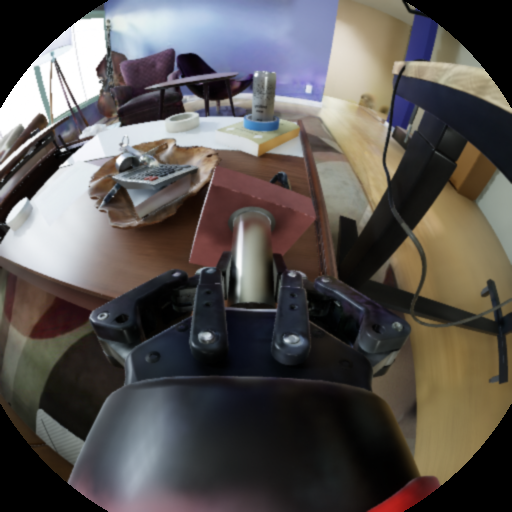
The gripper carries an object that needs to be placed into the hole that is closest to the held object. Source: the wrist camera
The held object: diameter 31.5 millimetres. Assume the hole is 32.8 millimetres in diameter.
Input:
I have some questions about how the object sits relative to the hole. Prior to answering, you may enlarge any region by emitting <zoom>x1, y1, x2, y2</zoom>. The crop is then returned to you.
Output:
<zoom>180, 160, 330, 310</zoom>
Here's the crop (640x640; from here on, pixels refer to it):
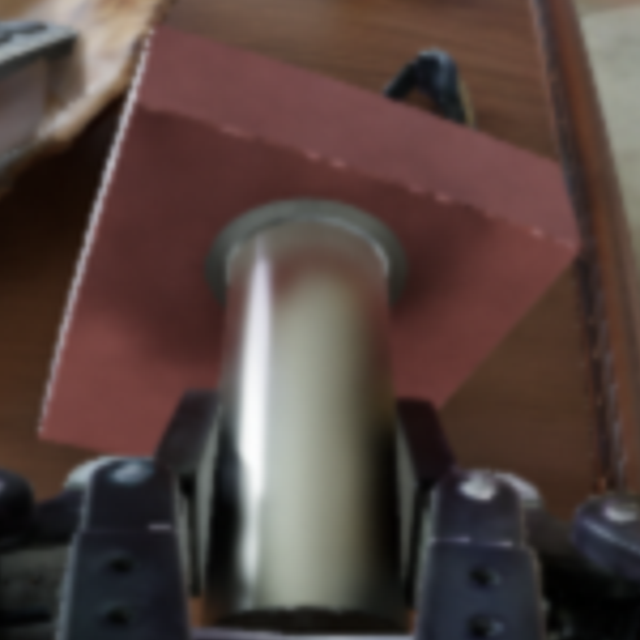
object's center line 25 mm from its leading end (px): (306, 376)
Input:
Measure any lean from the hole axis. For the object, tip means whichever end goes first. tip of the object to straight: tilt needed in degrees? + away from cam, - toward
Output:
-2°
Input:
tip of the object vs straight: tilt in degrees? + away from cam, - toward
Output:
+2°
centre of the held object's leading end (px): (307, 280)
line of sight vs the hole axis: 46°
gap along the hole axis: 1.8 mm
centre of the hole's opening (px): (306, 274)
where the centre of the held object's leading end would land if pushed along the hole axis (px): (307, 273)
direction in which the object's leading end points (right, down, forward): [-0.01, -0.80, 0.60]
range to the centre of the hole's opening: 17.7 cm
